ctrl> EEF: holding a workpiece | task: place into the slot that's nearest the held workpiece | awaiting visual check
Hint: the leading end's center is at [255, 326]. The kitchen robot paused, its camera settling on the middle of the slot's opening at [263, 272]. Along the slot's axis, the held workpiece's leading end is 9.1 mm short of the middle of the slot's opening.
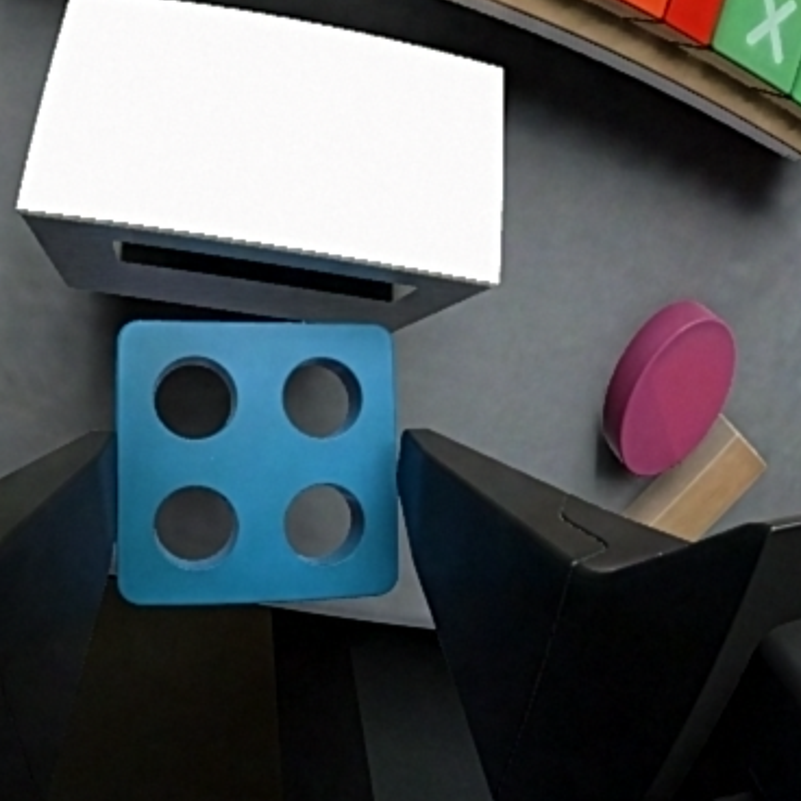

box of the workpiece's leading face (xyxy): [121, 319, 389, 333]
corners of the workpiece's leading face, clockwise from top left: [121, 319], [389, 323], [374, 333], [124, 329]
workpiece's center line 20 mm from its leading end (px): [256, 449]
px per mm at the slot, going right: 6.0
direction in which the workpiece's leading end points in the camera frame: [-0.01, -0.98, 0.18]
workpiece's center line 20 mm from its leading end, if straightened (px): [240, 448]
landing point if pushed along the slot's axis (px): [262, 273]
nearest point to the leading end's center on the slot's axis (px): [256, 326]

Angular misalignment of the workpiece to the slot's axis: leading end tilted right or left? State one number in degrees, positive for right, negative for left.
-7.7

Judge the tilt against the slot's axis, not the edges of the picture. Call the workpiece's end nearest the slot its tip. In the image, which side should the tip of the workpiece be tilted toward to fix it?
Right

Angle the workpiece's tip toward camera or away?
toward

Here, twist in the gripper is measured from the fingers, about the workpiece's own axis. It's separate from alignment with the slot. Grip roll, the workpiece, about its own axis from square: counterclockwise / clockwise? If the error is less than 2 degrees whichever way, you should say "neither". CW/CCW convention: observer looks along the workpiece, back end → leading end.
clockwise
